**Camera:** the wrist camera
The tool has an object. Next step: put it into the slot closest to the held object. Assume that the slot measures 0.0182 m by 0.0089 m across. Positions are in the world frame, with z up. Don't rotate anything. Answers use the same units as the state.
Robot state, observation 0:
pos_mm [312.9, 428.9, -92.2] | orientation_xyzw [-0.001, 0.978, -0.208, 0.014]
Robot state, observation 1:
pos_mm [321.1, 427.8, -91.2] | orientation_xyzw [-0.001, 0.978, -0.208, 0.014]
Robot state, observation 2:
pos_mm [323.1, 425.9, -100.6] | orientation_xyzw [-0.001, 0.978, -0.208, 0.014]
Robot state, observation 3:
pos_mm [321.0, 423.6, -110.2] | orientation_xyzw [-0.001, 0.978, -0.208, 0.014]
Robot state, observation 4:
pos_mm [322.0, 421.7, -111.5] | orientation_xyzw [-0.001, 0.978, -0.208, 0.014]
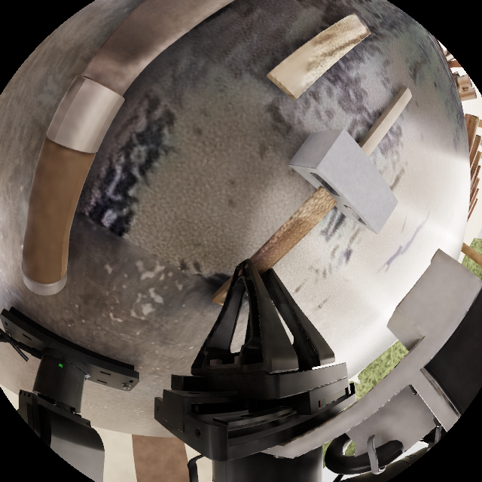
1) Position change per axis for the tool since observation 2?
[-1.1, -4.2, -10.9]
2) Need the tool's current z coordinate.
-111.5
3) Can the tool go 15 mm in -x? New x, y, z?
[307.0, 421.7, -111.5]
